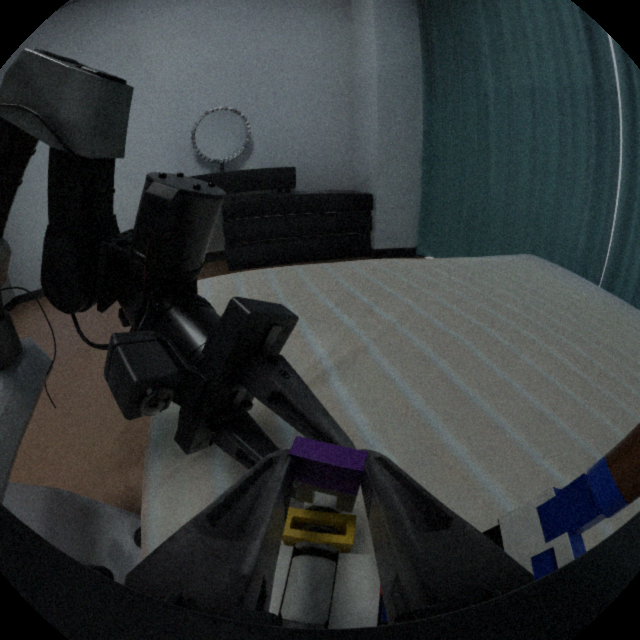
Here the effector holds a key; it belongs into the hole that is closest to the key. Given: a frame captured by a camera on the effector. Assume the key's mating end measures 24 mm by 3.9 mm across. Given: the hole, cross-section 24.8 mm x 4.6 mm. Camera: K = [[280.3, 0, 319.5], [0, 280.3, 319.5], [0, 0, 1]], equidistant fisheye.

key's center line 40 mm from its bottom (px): (328, 457)
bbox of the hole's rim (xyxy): [289, 516, 347, 535]
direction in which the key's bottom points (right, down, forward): [-0.01, 0.88, 0.48]
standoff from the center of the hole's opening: 9.4 mm
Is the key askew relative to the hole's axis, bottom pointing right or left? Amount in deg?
left, 0.7°
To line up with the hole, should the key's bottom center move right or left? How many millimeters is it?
left, 2.5 mm
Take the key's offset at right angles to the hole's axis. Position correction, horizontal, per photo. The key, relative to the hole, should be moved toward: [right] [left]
Left
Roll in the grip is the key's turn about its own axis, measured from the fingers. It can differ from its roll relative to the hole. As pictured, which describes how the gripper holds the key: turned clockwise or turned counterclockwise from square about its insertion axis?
It's held turned clockwise from square.
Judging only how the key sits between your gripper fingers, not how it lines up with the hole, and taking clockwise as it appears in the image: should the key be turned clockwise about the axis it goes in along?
No
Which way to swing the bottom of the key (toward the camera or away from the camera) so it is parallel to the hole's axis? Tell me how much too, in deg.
away, 0.1°
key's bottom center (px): (324, 505)
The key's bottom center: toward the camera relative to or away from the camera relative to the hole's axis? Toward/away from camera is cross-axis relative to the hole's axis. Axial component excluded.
away
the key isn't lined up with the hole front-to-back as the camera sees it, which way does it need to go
forward, toward the camera
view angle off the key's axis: 23.4°
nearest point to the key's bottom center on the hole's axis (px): (318, 519)
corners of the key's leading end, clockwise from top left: (300, 496), (351, 508), (349, 513), (298, 501)
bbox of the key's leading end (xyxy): [298, 496, 351, 513]
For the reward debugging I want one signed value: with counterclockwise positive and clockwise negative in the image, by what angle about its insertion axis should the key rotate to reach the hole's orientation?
8.1°
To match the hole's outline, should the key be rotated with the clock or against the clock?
against
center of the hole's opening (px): (318, 526)
